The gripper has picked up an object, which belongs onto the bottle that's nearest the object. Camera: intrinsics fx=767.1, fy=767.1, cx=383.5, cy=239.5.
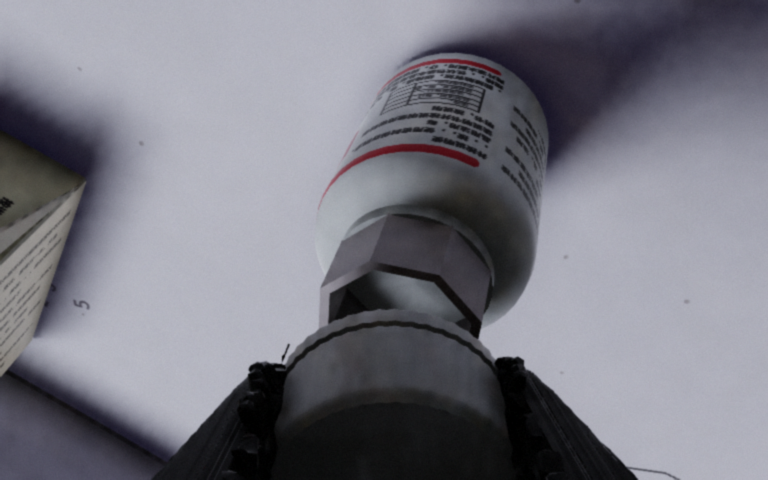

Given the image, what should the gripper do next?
Swing the object's tail end 11 deg left and 9 deg away from the camera, pivoting on its leading end. Move the object 2.0 mm left and 1.5 mm towards the camera. Then push it straight on.

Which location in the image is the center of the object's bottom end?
(391, 400)

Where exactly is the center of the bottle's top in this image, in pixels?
(396, 329)

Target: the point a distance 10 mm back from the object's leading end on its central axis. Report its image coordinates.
(391, 457)

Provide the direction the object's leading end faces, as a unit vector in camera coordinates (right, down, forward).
[0.00, -0.51, 0.86]

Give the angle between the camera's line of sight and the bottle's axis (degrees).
44

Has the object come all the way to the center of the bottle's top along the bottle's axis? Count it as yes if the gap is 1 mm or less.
no

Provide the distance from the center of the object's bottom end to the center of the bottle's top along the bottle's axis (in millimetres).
11.2

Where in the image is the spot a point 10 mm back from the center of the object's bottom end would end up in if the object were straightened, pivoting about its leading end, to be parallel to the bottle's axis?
(373, 462)

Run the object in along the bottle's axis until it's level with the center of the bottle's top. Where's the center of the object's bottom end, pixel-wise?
(408, 341)
